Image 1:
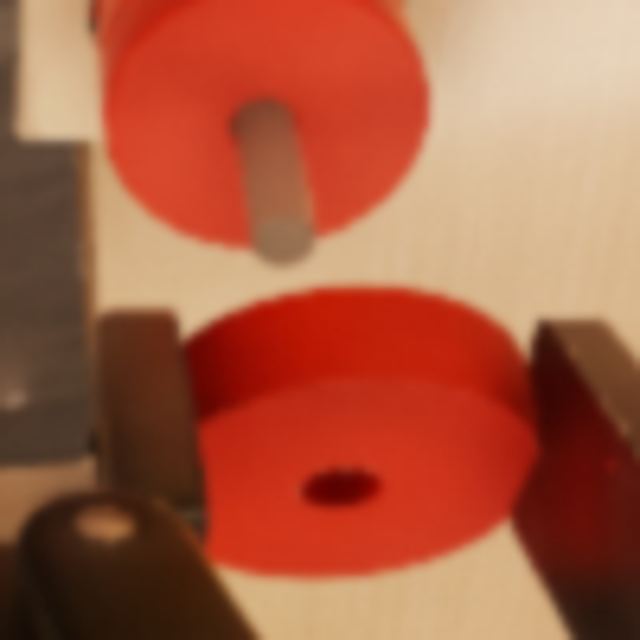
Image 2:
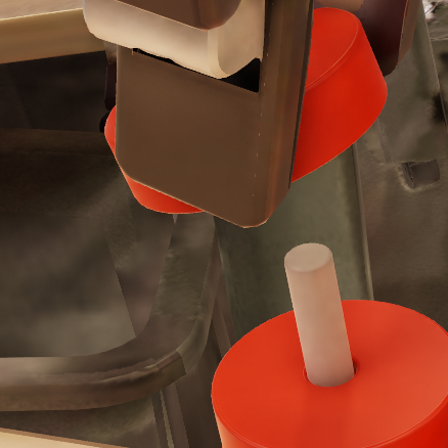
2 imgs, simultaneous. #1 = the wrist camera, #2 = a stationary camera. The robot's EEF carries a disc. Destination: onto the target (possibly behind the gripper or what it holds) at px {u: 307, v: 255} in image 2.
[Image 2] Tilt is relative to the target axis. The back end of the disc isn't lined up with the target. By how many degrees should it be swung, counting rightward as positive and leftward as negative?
+12°

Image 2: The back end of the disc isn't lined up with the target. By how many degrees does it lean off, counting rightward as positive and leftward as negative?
-12°

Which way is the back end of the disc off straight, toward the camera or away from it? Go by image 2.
Away from the camera, by 7°.

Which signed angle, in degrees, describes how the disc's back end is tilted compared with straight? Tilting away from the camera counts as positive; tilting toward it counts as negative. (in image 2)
+7°

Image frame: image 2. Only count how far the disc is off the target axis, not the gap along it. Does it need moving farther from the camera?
Yes.

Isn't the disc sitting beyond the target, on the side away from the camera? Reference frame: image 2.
No

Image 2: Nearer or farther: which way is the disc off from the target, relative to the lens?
Nearer

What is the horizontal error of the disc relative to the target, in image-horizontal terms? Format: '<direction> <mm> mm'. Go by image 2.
left 3 mm

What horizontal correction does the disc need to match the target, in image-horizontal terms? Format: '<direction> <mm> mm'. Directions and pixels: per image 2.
right 3 mm
